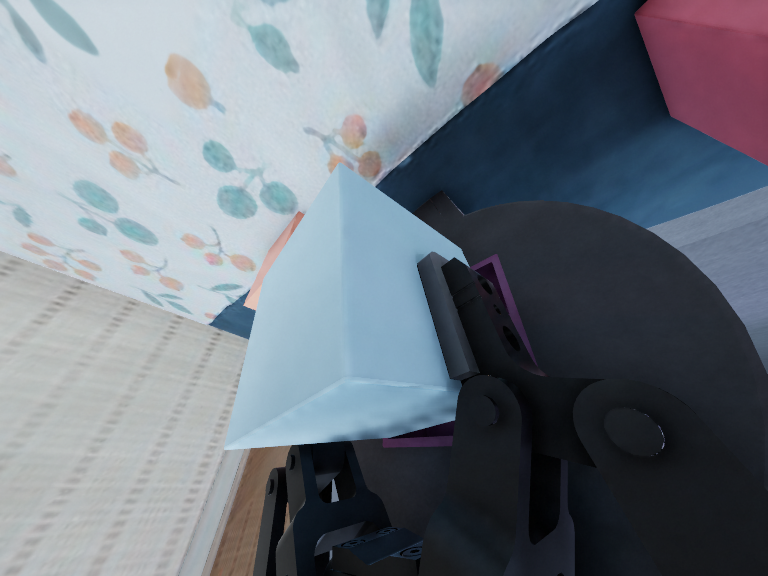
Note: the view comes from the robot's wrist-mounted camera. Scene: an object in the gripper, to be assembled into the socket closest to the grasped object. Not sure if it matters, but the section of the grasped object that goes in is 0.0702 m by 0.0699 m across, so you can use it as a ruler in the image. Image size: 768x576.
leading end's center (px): [426, 341]
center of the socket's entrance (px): [440, 349]
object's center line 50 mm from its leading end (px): [338, 316]
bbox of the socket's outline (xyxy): [387, 261, 548, 439]
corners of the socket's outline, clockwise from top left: [390, 312], [492, 261], [548, 430], [387, 439]
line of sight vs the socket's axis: 40°
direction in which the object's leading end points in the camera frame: [0.76, 0.31, 0.57]
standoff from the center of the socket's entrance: 11.7 mm
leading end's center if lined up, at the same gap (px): [425, 342]
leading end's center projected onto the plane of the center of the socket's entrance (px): [441, 348]
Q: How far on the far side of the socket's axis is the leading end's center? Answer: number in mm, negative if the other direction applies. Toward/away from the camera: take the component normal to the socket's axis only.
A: -0.3
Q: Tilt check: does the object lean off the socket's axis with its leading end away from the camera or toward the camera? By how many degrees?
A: away, 2°
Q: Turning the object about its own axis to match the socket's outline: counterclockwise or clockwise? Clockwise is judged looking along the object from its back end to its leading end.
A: clockwise
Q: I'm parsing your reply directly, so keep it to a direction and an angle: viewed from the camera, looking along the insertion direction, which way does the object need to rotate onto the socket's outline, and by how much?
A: clockwise 7°
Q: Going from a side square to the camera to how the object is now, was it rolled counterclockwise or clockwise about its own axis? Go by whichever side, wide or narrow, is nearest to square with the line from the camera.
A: counterclockwise
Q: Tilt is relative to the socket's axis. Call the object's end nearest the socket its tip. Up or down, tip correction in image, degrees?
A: Down 7°
